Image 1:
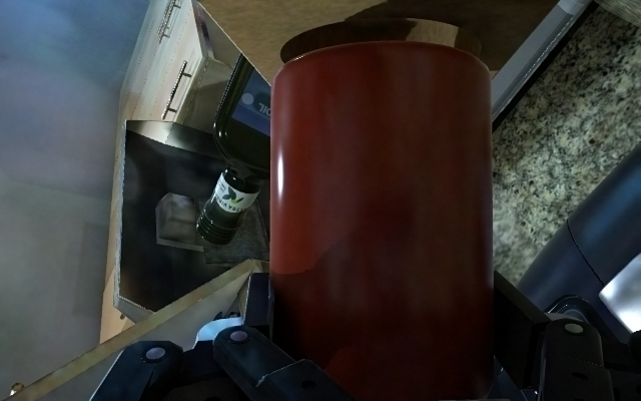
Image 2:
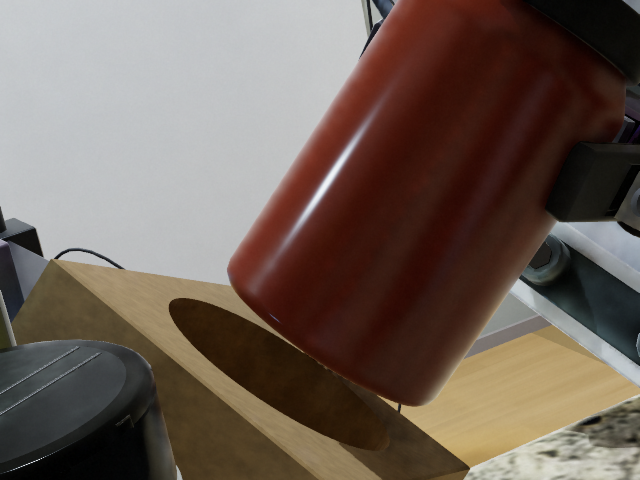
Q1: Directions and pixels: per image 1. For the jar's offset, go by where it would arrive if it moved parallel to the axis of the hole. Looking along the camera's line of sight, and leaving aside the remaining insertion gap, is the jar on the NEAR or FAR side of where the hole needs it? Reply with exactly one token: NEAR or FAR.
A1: NEAR
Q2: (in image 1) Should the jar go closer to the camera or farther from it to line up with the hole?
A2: Farther
